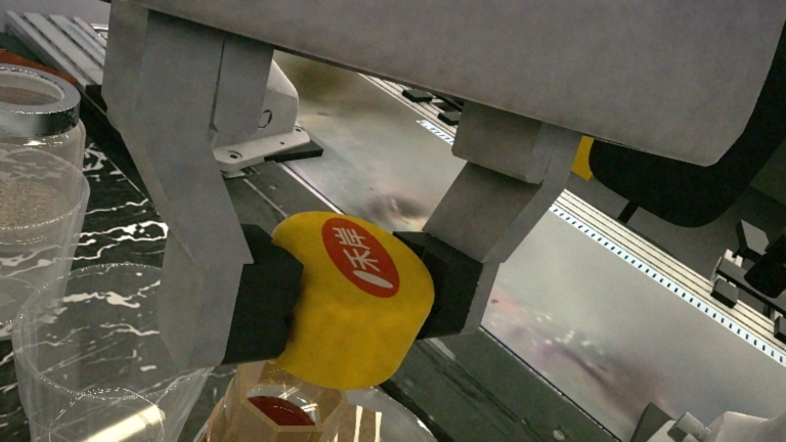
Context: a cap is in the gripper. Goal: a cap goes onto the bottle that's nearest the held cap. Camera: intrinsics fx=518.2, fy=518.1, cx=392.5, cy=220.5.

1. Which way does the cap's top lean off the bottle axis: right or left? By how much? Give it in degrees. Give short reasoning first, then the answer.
Bottom at (326, 325)
10 mm back along its center line: (345, 284)
If it were straight, that would be at (343, 286)
The difference has a component of 1.2 px right
At about 5.55 px/mm, that's 1.2 / 5.55 = 0.2 mm
Its top leans asin(0.2 / 10) = 1° that way, so its bottom points left
Answer: Right, 1°

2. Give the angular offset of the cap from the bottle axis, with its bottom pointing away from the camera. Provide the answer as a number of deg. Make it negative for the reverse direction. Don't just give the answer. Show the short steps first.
If it were straight, the cap would be seen about 48° from end-on
It's seen about 52° from end-on
Its top leans 52 - 48 = 4° away from the camera, so its bottom points toward the camera
Answer: -4

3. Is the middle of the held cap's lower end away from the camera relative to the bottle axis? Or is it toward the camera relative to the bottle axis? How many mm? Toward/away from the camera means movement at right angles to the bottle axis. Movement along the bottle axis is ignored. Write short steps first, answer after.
Bottom at (326, 325), bottle at (294, 383)
Gap along the axis ≈ 24.6 mm
Pushed straight on, it lands at (291, 407)
Its miss has a component of 23.2 px toward the camera
Scale that way ≈ 3.77 px/mm
Offset = 23.2 / 3.77 = 6.2 mm
Answer: Toward, 6.2 mm
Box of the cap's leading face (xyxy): [244, 273, 402, 390]
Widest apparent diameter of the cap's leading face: 166 px
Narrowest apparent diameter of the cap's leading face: 105 px
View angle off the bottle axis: 42°
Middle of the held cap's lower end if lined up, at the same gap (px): (327, 303)
